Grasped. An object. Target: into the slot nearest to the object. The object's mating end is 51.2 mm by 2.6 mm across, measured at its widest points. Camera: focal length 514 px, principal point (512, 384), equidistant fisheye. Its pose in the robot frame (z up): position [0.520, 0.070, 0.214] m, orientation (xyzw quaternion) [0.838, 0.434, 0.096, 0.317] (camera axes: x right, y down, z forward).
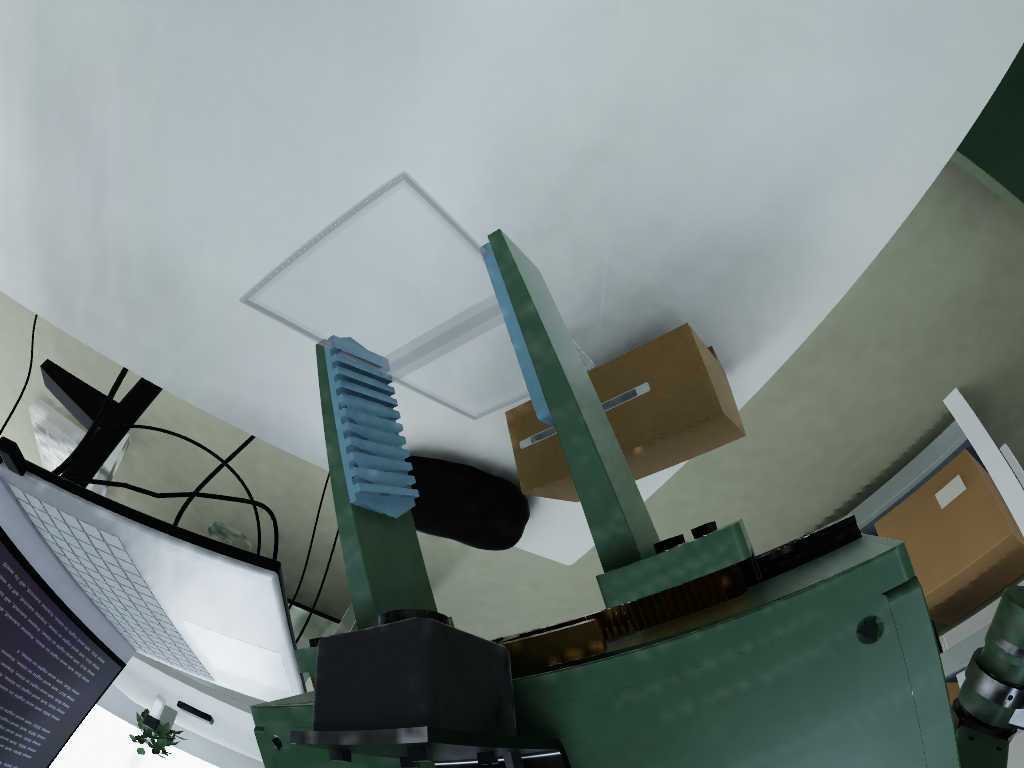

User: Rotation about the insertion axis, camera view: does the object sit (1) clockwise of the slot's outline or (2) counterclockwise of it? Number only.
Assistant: 2
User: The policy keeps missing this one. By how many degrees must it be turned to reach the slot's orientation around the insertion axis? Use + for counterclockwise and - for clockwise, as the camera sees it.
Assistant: -2.3°
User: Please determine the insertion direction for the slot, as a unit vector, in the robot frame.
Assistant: [0.86, 0.00, -0.51]
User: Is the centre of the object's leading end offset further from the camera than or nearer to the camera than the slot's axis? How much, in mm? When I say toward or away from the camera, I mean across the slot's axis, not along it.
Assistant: Further, 3 mm
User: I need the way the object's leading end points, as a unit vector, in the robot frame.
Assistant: [0.85, -0.14, -0.50]
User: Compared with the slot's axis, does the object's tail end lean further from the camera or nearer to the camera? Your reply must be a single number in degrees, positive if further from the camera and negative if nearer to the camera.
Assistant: -5.6
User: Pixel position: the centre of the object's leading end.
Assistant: (532, 393)
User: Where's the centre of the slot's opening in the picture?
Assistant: (581, 417)
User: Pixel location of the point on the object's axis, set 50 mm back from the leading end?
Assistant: (456, 341)
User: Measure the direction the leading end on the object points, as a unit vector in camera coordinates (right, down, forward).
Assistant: [0.46, 0.32, 0.83]
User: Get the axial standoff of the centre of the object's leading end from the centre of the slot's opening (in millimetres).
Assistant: 34 mm
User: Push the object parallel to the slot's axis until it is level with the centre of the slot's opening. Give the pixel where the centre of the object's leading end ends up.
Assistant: (575, 413)
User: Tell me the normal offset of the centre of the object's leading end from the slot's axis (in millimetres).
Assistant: 3 mm
